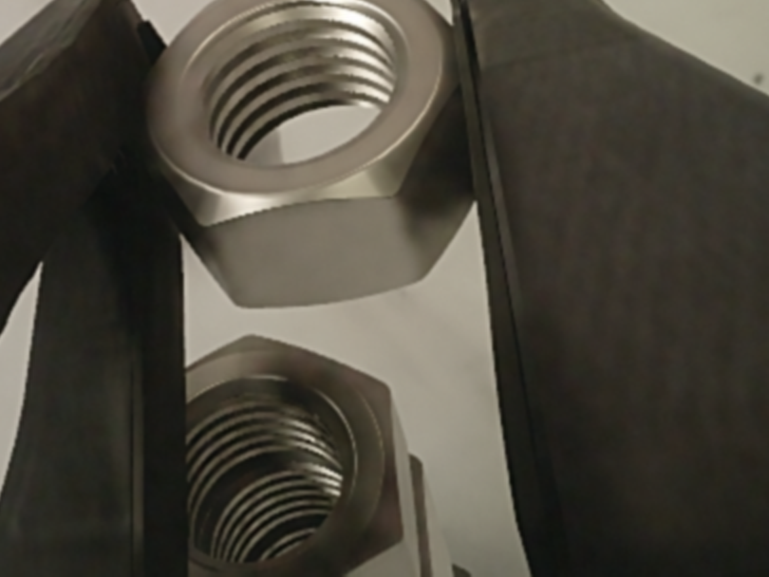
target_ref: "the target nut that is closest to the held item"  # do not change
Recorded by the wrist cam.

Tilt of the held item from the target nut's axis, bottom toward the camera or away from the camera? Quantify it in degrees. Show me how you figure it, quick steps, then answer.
If it were straight, the held item would be seen about 39° from end-on
It's seen about 43° from end-on
Its tail end leans 43 - 39 = 4° away from the camera, so its bottom points toward the camera
Final answer: 4 degrees toward
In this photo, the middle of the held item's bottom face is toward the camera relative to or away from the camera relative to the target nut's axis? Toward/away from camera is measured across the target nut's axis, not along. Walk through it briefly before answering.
Bottom at (330, 184), target nut at (246, 466)
Gap along the axis ≈ 16.3 mm
Pushed straight on, it lands at (367, 299)
Its miss has a component of 109.5 px away from the camera
Scale that way ≈ 10.48 px/mm
Offset = 109.5 / 10.48 = 10.4 mm
Final answer: Away
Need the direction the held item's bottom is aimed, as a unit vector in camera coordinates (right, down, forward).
[0.28, 0.69, 0.67]
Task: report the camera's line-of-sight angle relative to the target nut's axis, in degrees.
31
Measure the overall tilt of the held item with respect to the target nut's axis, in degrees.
4
